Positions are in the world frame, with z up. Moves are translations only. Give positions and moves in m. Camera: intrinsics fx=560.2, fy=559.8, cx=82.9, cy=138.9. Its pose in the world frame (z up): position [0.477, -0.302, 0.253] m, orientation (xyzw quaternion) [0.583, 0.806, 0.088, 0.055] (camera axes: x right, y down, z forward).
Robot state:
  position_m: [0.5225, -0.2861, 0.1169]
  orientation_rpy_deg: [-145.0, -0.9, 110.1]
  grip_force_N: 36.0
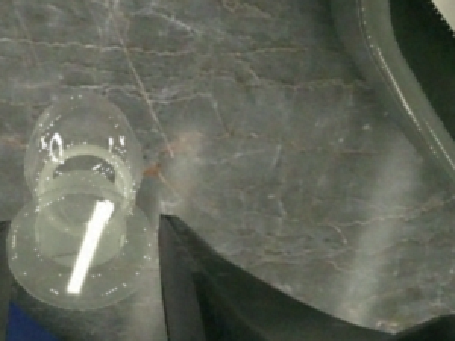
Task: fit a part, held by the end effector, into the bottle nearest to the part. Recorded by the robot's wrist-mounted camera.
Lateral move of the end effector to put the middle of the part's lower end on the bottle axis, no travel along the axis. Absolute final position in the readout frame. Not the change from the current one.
[0.5247, -0.2835, 0.1169]
